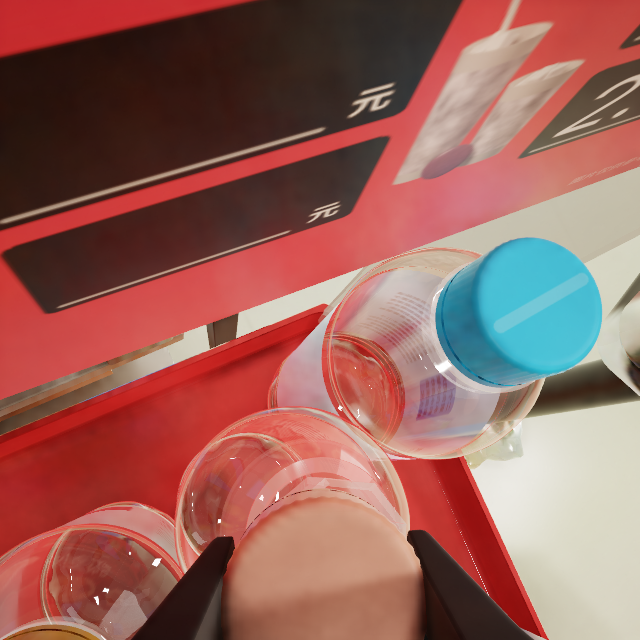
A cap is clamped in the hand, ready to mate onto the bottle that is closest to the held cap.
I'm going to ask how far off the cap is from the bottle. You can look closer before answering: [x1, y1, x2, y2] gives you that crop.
[130, 300, 470, 640]
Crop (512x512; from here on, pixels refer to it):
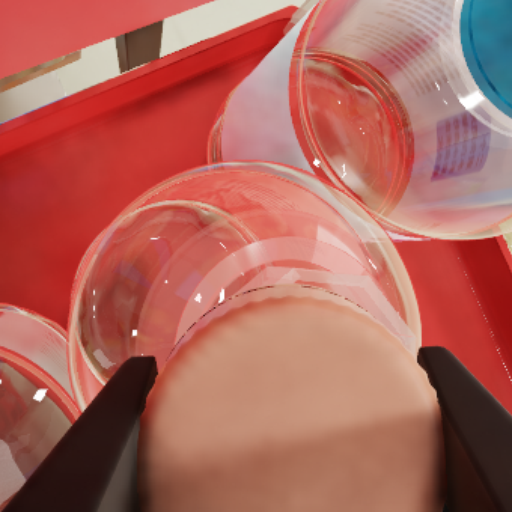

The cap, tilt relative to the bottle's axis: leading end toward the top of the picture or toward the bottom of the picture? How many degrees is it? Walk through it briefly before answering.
Leading end at x=287, y=422
20 mm back along its center line: x=293, y=462
If it were straight, that would be at x=331, y=456
The difference has a component of 4.3 px toward the bottom of the picture
At about 11.83 px/mm, that's 4.3 / 11.83 = 0.4 mm
Its tail end leans asin(0.4 / 20) = 1° that way, so its leading end points toward the top of the picture
=> up, 1°

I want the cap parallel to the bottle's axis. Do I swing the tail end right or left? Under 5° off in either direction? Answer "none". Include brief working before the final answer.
Leading end at x=287, y=422
20 mm back along its center line: x=293, y=462
If it were straight, that would be at x=331, y=456
The difference has a component of 37.4 px left
At about 10.78 px/mm, that's 37.4 / 10.78 = 3.5 mm
Its tail end leans asin(3.5 / 20) = 10° that way, so its leading end points right
=> right

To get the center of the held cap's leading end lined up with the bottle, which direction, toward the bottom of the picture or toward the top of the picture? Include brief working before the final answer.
Leading end at x=287, y=422, bottle at x=322, y=369
Gap along the axis ≈ 6.3 mm
Pushed straight on, it lands at x=276, y=413
Its miss has a component of 42.5 px toward the bottom of the picture
Scale that way ≈ 9.03 px/mm
Offset = 42.5 / 9.03 = 4.7 mm
=> up

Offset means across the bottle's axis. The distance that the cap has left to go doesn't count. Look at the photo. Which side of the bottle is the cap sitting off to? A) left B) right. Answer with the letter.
A
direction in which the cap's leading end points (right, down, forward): [-0.03, 0.20, 0.98]
